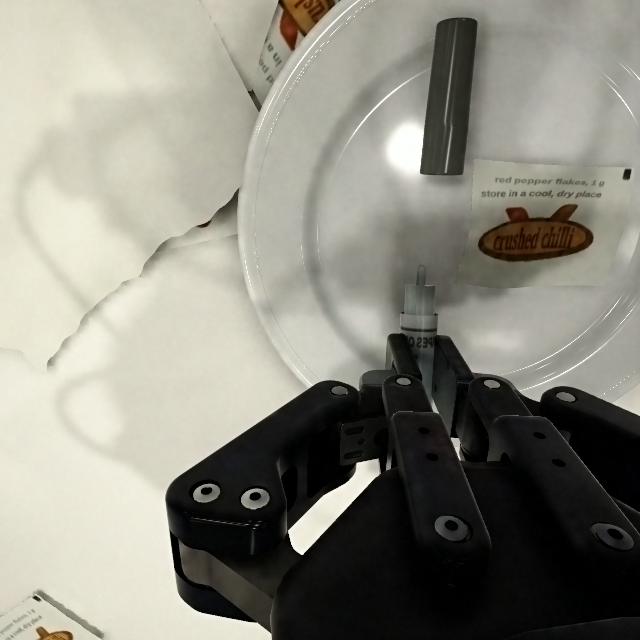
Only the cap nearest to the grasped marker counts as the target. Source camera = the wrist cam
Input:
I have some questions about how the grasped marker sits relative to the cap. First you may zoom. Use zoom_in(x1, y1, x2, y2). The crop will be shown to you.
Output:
zoom_in(310, 160, 550, 400)
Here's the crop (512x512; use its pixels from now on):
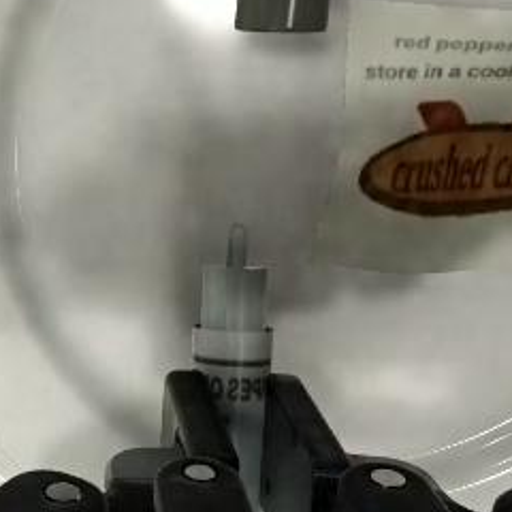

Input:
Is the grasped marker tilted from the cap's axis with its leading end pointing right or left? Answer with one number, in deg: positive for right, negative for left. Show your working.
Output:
Leading end at [238, 222]
30 mm back along its center line: [229, 390]
If it were straight, that would be at [223, 379]
The difference has a component of 7.0 px right
At about 5.57 px/mm, that's 7.0 / 5.57 = 1.3 mm
Its tail end leans asin(1.3 / 30) = 2° that way, so its leading end points left
Answer: -2

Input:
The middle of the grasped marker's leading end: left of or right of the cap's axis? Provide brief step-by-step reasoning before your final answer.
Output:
Leading end at [238, 222], cap at [280, 31]
Gap along the axis ≈ 32.1 mm
Pushed straight in, it lands at [256, 31]
Its miss has a component of 23.3 px left
Scale that way ≈ 6.24 px/mm
Offset = 23.3 / 6.24 = 3.7 mm
Answer: left

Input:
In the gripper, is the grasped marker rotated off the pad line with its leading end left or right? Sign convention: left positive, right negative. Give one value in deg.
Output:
0

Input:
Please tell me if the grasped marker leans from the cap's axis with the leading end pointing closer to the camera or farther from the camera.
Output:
farther
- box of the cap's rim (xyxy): [243, 29, 317, 32]
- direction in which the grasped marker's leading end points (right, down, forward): [0.02, -0.99, -0.13]
